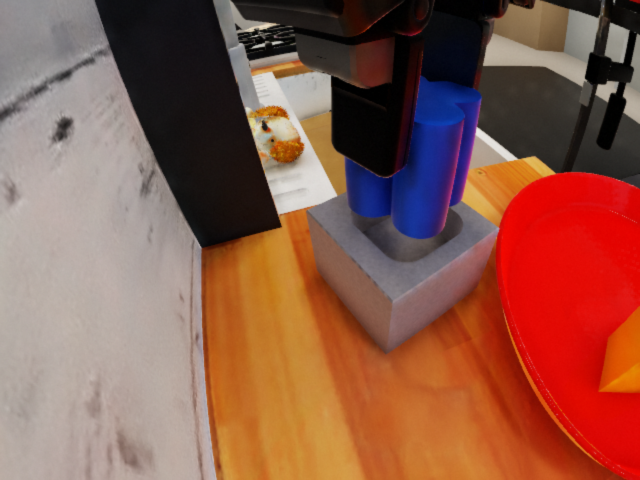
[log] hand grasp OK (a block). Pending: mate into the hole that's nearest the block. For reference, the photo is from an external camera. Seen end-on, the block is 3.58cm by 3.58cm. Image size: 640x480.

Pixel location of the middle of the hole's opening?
(406, 218)
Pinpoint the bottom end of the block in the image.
(406, 195)
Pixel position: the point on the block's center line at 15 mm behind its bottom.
(409, 160)
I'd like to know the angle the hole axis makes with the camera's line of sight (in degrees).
48
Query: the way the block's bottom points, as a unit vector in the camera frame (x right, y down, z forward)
[0.10, 0.68, 0.72]
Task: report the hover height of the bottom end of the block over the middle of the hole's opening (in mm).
11.1
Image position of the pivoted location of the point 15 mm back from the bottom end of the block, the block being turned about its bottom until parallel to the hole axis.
(409, 160)
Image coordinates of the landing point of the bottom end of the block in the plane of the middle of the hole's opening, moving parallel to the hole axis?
(404, 219)
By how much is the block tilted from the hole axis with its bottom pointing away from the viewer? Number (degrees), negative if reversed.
1
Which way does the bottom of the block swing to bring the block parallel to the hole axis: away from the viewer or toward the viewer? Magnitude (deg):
1 degree toward
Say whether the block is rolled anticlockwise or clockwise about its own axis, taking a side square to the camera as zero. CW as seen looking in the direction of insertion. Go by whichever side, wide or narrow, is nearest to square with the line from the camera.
clockwise
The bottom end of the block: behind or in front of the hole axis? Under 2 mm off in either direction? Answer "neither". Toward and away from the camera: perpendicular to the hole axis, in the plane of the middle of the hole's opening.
neither
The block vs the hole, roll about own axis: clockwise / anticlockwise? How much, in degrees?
21 degrees anticlockwise
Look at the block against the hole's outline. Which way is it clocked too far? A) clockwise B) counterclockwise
B
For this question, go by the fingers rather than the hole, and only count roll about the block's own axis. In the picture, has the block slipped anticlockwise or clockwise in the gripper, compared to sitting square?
anticlockwise
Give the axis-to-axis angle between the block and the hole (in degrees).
1
